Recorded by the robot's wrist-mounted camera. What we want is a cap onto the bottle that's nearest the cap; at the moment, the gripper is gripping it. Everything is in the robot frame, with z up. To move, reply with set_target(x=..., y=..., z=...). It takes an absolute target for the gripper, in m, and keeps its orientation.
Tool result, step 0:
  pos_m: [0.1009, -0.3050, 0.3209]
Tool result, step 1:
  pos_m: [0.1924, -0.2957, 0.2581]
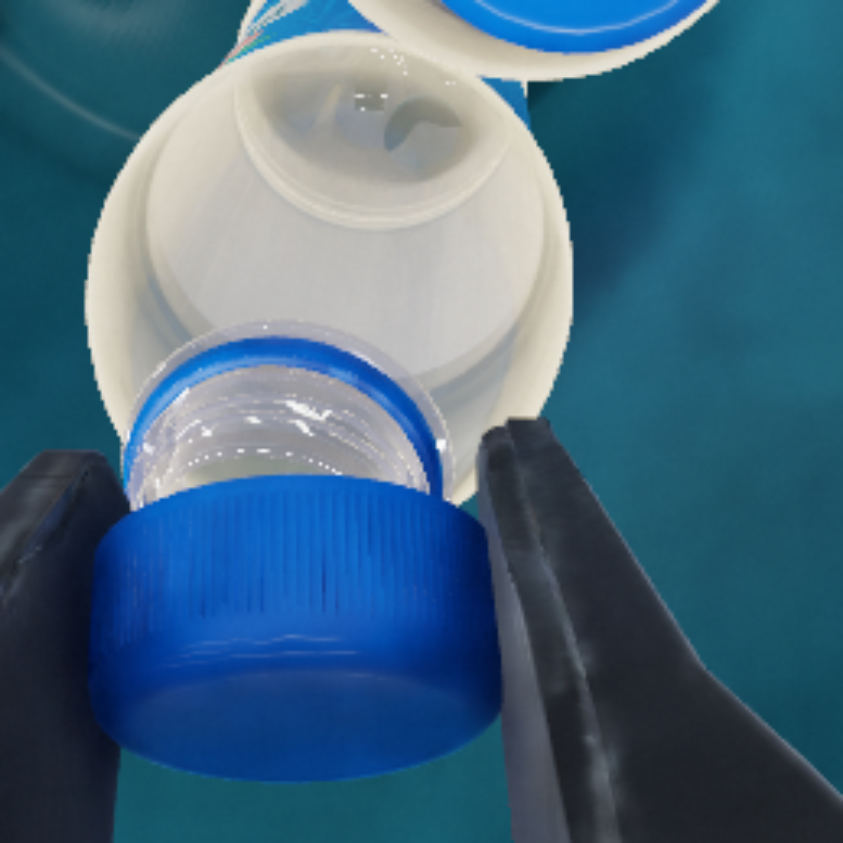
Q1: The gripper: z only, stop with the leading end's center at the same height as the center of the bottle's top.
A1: set_target(x=0.1924, y=-0.2957, z=0.2467)
